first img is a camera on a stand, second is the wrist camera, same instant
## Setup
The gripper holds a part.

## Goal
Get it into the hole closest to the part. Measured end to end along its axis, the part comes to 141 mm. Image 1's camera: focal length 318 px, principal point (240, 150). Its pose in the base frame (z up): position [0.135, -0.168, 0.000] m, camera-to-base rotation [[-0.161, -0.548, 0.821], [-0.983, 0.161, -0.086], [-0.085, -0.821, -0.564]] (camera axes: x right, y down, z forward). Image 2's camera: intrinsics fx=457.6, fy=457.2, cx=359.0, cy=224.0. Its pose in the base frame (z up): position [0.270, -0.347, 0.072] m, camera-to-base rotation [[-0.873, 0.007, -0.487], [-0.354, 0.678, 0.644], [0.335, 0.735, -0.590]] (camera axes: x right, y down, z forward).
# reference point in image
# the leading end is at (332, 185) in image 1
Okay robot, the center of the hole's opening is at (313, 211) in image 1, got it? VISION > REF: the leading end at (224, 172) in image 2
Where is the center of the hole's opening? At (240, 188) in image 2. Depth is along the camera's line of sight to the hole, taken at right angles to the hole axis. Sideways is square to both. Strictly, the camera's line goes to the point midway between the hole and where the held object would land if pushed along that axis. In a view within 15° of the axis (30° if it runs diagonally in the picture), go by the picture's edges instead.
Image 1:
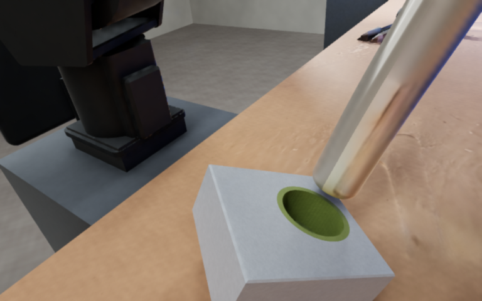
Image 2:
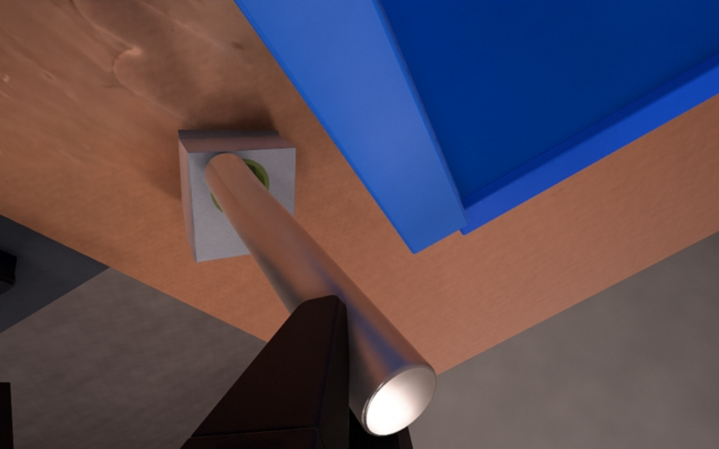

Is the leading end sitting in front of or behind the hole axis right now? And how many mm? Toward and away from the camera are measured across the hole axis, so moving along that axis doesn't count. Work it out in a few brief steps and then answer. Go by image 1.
Image 1: leading end at (332, 185), hole at (313, 211)
Image 2: leading end at (224, 172), hole at (240, 188)
Let g be the gap along the axis, d the offset away from image 1's camera, and s the offset to the right in image 1
s ≈ 0.8 mm
In image 1 it looks 12.8 mm out along the axis: 0.84 g + 0.54 d = 12.8
In image 2 it looks -9.8 mm out along the axis: 0.4 g - 0.91 d - 0.14 s = -9.8
Solving: g = 6.5 mm, d = 13.5 mm
Final answer: Behind, 13.5 mm
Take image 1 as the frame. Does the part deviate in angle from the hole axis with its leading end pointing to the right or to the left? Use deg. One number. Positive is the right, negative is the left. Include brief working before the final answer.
Leading end at (332, 185)
50 mm back along its center line: (406, 65)
If it were straight, that would be at (408, 64)
The difference has a component of 1.5 px to the left
At about 3.39 px/mm, that's 1.5 / 3.39 = 0.4 mm
Its rear end leans asin(0.4 / 50) = 0° that way
Final answer: 0
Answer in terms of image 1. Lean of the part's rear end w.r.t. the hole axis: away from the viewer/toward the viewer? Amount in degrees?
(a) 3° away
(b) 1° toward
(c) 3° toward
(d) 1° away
c
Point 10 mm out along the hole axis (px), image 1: (325, 191)
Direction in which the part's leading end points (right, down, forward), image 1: [-0.30, 0.80, 0.53]
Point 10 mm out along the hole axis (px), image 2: (246, 195)
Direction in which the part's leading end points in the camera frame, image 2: [-0.48, -0.42, 0.77]
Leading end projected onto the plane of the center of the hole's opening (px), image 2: (221, 167)
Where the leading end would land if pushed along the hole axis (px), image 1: (324, 197)
